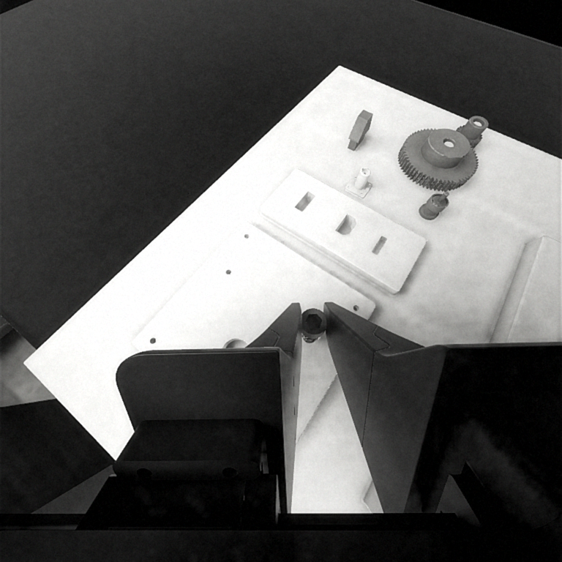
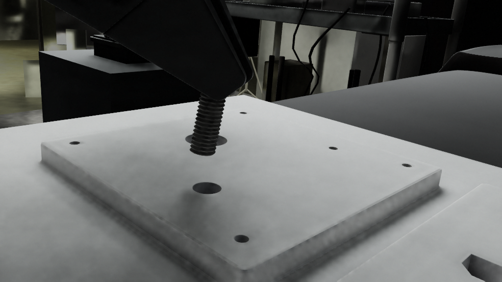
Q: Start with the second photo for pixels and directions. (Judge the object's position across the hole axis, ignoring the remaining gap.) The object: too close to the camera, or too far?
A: Too far
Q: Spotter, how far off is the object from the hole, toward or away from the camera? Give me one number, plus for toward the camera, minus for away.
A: -5.3 mm
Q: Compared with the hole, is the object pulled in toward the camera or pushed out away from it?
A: Pushed out
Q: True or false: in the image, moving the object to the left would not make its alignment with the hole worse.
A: False
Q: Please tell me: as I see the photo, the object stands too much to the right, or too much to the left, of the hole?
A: Too much to the left
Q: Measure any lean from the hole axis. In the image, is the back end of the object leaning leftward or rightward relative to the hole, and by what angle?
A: Rightward, 8°
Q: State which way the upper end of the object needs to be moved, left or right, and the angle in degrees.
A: Left, 8 degrees
